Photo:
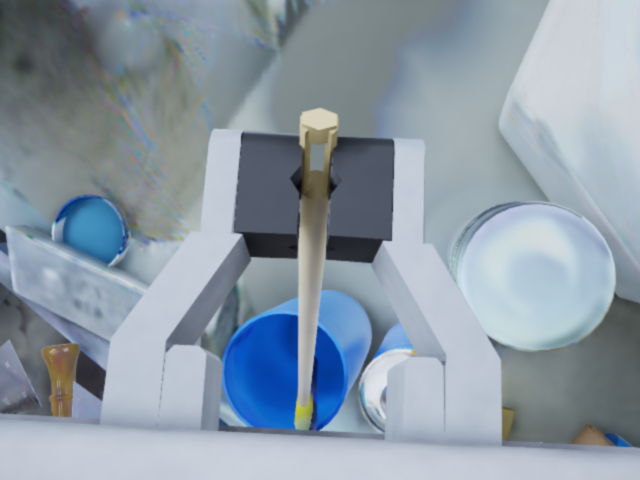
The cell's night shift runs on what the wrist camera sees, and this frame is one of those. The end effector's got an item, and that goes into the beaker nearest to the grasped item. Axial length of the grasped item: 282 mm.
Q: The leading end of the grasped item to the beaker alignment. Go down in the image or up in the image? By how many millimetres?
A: up, 9 mm

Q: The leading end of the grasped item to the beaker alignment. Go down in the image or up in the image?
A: up

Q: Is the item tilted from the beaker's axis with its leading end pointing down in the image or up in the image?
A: down

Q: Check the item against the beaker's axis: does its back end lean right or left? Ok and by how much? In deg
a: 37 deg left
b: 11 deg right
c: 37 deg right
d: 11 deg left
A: b

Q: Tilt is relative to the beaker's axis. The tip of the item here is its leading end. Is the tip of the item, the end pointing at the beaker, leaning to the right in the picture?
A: No
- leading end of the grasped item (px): (303, 401)
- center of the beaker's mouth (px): (283, 375)
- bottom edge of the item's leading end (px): (303, 407)
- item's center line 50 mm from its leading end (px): (304, 385)
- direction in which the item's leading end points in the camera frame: [-0.03, 0.37, 0.93]
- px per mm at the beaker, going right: 1.7
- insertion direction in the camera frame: [0.17, -0.02, 0.99]
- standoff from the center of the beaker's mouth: 23 mm
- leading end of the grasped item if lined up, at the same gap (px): (273, 384)
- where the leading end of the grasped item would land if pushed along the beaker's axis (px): (311, 391)
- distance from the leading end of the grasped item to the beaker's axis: 18 mm
